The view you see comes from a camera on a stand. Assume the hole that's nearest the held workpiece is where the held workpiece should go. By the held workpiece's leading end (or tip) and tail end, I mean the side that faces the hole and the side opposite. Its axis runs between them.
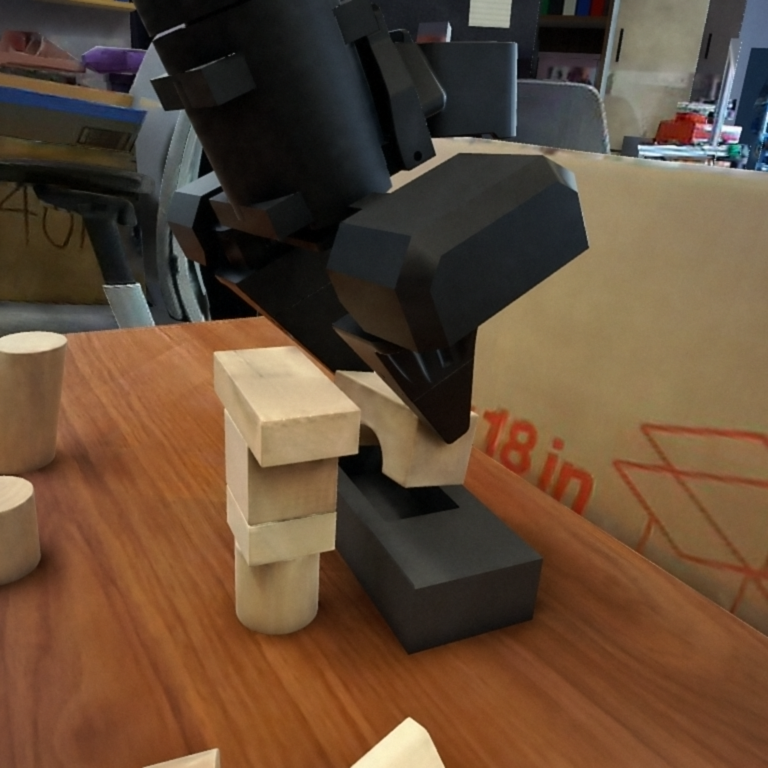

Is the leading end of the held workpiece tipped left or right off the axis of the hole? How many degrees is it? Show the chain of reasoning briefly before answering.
Leading end at [390, 458]
20 mm back along its center line: [399, 411]
If it were straight, that would be at [393, 413]
The difference has a component of 5.9 px right
At about 2.47 px/mm, that's 5.9 / 2.47 = 2.4 mm
Its tail end leans asin(2.4 / 20) = 7° that way, so its leading end points left
Answer: Left, 7°
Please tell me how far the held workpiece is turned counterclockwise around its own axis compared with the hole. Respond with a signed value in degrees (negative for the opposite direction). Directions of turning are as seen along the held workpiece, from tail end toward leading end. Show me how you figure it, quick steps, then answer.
Across its leading end, its midline runs from [360, 458] to [418, 457]
Matched to the hole, that would run from [358, 457] to [420, 459]
So it's rolled about 8° counterclockwise
Answer: 8
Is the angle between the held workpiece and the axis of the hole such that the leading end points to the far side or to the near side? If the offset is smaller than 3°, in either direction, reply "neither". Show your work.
If it were straight, the held workpiece would be seen about 63° from end-on
It's seen about 73° from end-on
Its tail end leans 73 - 63 = 10° to the far side, so its leading end points to the near side
Answer: Near side
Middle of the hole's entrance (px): [388, 476]
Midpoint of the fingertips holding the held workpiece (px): [403, 410]
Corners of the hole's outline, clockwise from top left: [324, 449], [390, 439], [460, 507], [386, 522]
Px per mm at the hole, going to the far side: 1.1
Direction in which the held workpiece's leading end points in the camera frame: [-0.19, 0.96, 0.20]
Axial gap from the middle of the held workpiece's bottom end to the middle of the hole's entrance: 8.4 mm
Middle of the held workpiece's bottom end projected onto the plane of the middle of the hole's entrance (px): [388, 476]
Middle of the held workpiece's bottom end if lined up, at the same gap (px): [389, 458]
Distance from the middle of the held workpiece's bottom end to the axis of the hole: 0.3 mm
